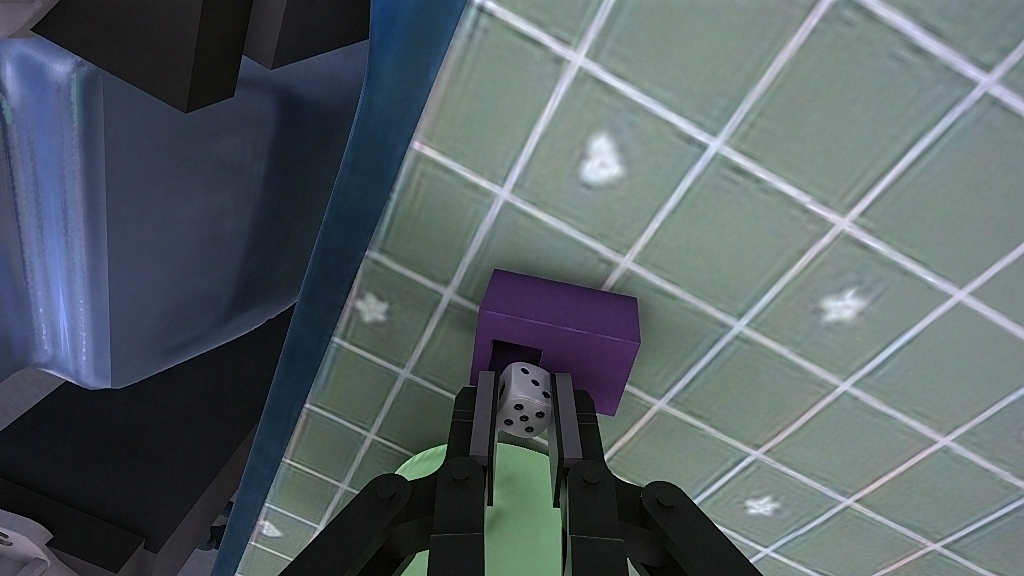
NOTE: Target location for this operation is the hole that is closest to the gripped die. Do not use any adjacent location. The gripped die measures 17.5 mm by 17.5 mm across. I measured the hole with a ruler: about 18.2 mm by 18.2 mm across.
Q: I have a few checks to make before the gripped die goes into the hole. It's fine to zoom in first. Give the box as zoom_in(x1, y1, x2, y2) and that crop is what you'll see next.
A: zoom_in(440, 260, 590, 410)
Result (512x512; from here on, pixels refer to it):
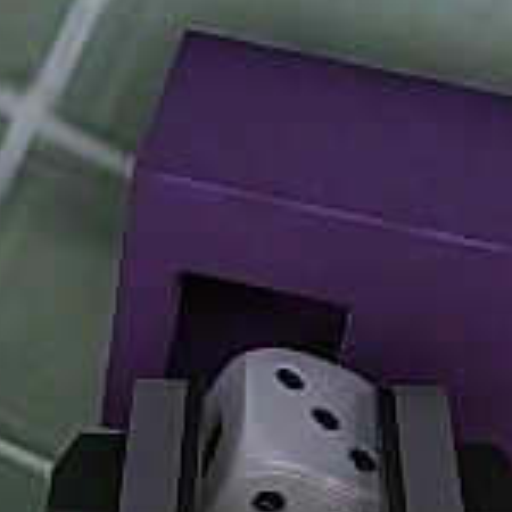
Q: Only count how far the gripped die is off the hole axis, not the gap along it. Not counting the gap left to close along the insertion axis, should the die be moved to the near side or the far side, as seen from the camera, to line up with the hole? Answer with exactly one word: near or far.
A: near
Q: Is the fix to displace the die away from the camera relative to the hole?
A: No
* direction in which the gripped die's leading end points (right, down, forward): [0.01, -0.54, 0.84]
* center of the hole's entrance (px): [251, 356]
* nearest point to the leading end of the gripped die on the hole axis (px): [247, 371]
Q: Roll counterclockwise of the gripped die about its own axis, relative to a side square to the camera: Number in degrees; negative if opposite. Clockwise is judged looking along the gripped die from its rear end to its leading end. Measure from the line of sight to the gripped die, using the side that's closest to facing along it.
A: -27
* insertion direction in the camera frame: [0.15, -0.52, 0.84]
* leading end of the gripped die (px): [286, 414]
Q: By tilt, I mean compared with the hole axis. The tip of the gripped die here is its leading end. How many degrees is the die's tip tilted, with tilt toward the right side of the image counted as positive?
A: -8°
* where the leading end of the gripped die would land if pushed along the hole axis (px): [289, 399]
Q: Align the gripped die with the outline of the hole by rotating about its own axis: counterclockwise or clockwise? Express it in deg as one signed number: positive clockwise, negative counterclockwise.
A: -17
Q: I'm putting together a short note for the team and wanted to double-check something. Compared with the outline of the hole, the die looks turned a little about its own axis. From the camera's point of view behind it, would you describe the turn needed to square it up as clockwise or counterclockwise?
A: Counterclockwise
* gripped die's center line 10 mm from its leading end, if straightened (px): [272, 483]
